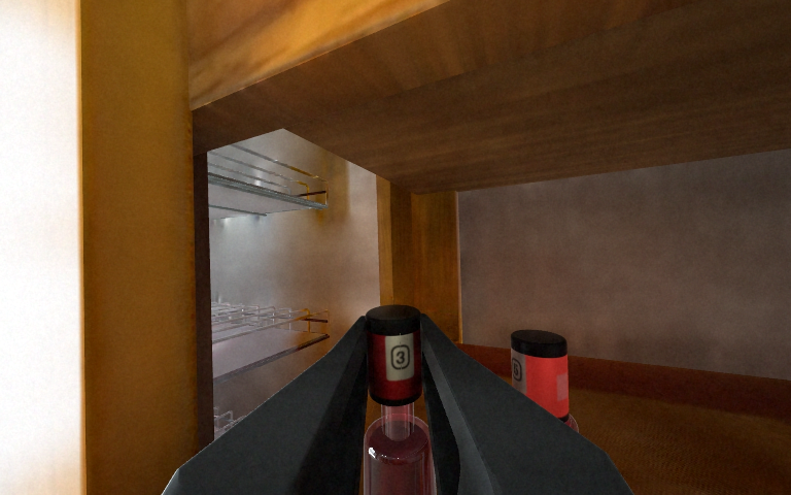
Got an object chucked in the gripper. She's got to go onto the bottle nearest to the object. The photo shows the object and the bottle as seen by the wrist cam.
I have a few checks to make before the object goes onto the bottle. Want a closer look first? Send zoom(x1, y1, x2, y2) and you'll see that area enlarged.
zoom(320, 280, 490, 450)
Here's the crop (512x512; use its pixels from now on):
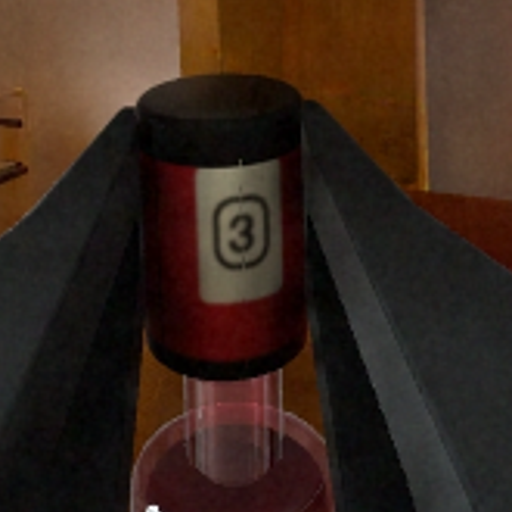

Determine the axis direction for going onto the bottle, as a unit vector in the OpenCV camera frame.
[0.03, 1.00, -0.02]

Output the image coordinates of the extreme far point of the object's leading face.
(226, 285)

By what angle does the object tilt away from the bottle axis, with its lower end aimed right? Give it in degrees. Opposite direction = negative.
0.4

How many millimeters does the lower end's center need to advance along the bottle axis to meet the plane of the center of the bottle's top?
4 mm

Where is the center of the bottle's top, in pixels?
(232, 359)

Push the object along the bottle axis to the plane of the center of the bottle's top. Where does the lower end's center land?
(227, 358)

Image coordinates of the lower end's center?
(227, 328)

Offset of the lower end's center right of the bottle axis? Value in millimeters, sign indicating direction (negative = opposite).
-1

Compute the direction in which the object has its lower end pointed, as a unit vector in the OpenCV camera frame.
[0.03, 1.00, 0.07]

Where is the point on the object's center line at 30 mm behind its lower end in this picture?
(219, 107)

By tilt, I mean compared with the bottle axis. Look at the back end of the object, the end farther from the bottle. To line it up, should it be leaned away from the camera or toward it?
Away

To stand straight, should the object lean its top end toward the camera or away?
away
